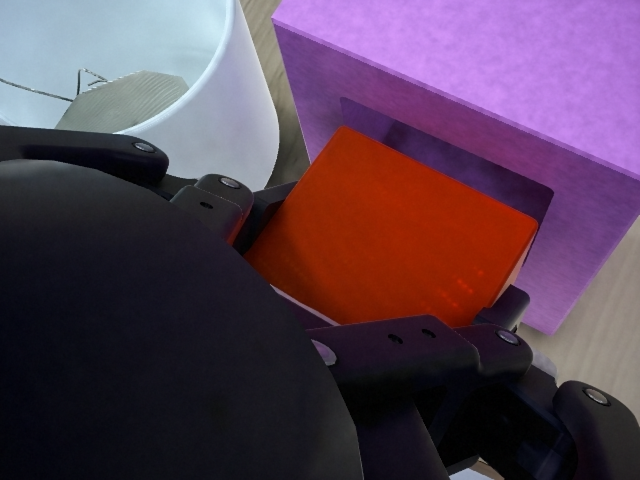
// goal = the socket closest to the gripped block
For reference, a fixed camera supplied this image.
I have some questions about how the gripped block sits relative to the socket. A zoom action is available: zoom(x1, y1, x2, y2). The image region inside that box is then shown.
zoom(250, 0, 640, 390)
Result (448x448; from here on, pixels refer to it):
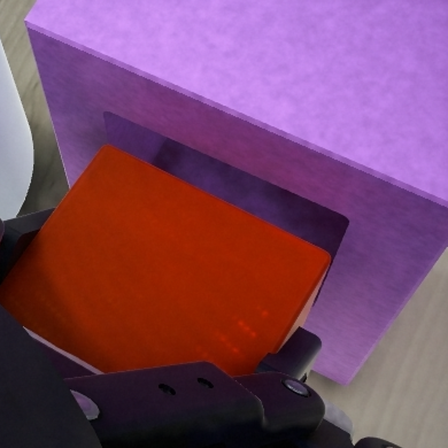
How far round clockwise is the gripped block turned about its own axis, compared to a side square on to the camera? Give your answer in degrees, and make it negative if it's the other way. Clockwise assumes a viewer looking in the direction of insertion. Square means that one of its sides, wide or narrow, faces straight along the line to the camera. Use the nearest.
-11
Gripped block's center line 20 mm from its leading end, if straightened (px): [165, 325]
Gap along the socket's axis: 7 mm
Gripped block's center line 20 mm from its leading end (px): [163, 320]
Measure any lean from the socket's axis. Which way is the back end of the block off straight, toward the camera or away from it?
Toward the camera, by 6°.
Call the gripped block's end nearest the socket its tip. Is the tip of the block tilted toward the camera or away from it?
away
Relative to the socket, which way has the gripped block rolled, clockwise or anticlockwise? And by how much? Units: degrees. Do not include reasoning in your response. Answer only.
0°
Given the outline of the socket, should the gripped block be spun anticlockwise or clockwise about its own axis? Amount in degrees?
0°
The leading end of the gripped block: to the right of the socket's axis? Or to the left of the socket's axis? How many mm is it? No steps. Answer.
2 mm right
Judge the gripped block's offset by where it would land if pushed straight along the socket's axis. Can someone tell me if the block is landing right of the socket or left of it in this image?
It's landing right of it.
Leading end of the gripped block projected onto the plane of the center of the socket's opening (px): [222, 224]
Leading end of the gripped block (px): [207, 250]
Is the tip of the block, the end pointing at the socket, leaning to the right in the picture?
Yes
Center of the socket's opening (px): [217, 217]
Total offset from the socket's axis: 3 mm
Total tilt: 7°
